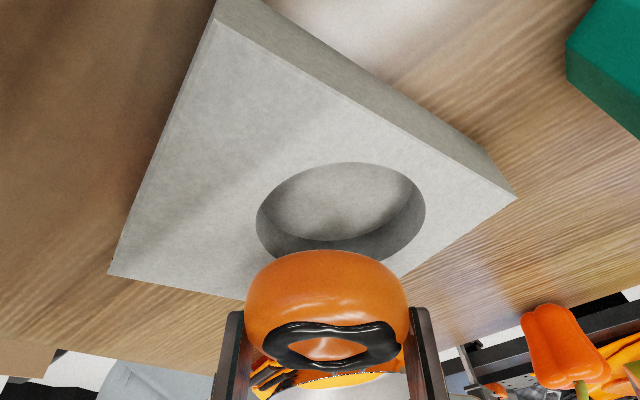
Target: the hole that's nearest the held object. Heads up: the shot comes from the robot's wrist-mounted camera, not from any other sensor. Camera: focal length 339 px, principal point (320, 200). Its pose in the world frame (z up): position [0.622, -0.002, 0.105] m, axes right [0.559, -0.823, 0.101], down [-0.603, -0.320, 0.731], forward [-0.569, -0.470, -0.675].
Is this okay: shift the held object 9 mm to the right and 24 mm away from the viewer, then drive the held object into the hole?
No. That move goes the wrong way. Swing the held object's rear end 6° to the right, pivoting on its leading end. Shift the held object 9 mm to the right and 24 mm toward the viewer. Then push it straight in.

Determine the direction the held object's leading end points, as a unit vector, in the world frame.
[0.07, -0.07, -1.00]

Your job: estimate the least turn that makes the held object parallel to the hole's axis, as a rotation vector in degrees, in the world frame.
[4, 4, 0]

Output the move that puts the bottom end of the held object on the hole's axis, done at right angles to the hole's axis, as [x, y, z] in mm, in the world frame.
[24.0, 8.3, 0.0]

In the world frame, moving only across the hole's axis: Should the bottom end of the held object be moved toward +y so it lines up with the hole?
yes

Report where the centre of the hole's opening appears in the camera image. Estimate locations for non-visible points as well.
(342, 226)

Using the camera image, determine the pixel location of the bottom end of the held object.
(326, 284)

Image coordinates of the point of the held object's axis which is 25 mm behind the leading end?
(327, 349)

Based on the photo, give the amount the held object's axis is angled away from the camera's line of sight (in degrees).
63°

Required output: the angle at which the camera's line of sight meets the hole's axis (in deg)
53°

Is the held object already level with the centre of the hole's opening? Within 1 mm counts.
no

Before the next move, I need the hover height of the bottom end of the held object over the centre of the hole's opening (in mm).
9 mm

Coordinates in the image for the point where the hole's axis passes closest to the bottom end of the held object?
(346, 247)

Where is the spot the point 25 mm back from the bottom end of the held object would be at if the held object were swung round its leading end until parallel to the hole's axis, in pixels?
(334, 348)

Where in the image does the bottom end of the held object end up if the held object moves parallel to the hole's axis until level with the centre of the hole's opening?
(323, 264)
